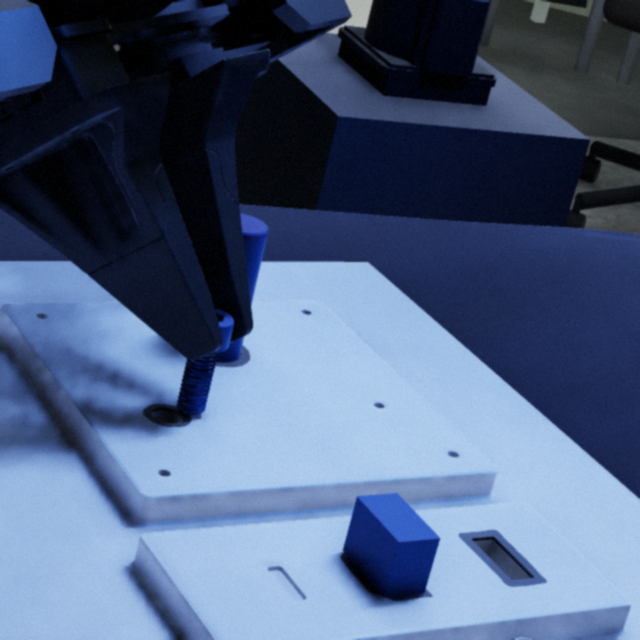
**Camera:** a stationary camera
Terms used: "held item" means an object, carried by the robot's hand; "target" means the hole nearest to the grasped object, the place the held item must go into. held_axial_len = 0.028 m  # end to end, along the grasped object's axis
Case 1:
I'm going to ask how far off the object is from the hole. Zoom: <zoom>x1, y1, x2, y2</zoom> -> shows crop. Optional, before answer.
<zoom>110, 310, 250, 450</zoom>
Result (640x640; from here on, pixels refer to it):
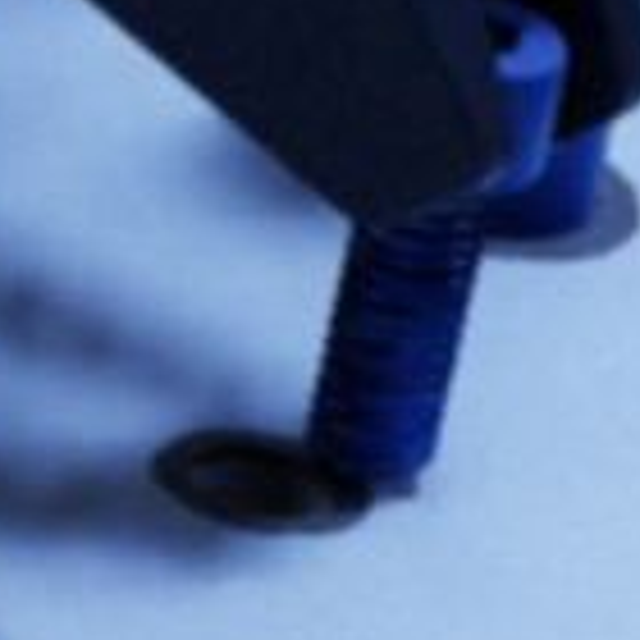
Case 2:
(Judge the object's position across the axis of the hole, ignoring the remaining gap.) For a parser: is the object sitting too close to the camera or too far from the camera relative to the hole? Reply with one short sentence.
It is too far from the camera.
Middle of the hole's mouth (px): (262, 481)
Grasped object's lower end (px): (368, 449)
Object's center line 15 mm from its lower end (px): (418, 228)
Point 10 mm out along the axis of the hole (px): (294, 333)
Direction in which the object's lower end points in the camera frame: [-0.23, 0.89, 0.39]
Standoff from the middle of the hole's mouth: 1 mm
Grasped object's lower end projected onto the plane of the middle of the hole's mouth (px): (364, 465)
